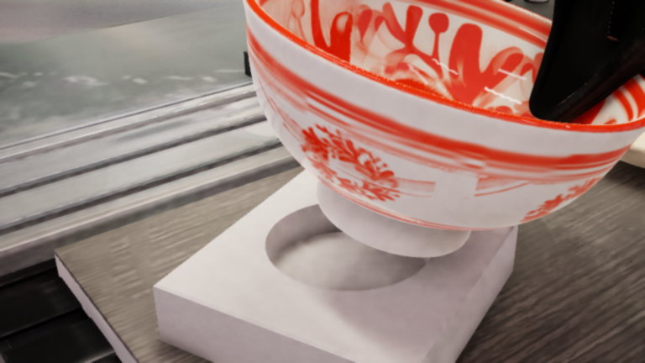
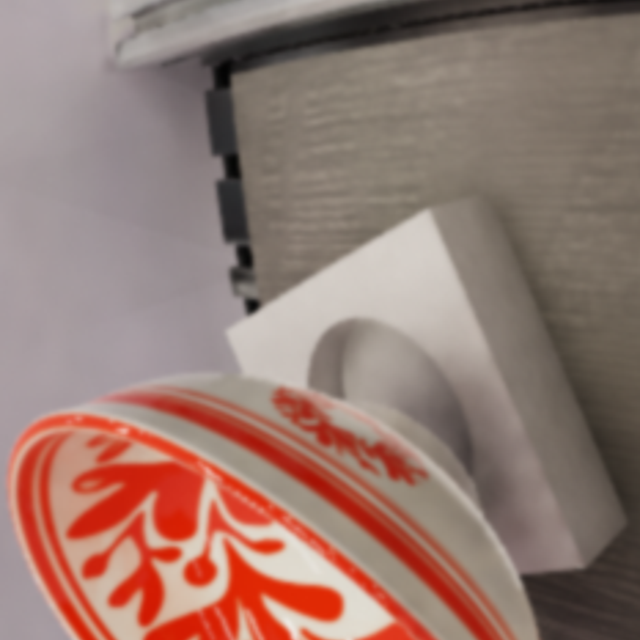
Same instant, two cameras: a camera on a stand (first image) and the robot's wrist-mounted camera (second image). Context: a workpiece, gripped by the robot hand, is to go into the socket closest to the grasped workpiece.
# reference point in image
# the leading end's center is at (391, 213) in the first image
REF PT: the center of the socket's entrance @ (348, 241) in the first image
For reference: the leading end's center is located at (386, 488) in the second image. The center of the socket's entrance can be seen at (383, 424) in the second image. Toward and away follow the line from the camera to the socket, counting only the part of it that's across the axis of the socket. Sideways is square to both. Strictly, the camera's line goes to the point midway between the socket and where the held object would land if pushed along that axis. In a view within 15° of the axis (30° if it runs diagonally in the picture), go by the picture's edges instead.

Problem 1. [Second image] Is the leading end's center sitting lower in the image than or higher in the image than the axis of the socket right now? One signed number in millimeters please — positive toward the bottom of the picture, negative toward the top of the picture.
13
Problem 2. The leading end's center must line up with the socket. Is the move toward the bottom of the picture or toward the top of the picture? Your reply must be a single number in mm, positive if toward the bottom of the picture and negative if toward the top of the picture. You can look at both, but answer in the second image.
-13
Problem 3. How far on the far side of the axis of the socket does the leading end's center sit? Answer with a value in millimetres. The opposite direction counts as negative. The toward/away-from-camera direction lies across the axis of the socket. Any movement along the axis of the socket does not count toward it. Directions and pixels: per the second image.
-3
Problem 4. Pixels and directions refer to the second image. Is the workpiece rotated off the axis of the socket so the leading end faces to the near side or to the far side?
Far side
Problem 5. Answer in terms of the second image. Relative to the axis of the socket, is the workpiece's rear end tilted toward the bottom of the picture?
Yes
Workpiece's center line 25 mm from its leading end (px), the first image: (414, 142)
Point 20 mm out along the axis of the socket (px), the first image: (348, 186)
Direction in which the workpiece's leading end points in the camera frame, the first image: [-0.24, 0.85, 0.47]
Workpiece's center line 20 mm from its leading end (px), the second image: (341, 546)
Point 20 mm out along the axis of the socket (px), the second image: (323, 459)
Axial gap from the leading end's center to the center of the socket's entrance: 11 mm
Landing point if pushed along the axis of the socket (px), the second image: (418, 467)
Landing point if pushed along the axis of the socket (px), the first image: (390, 244)
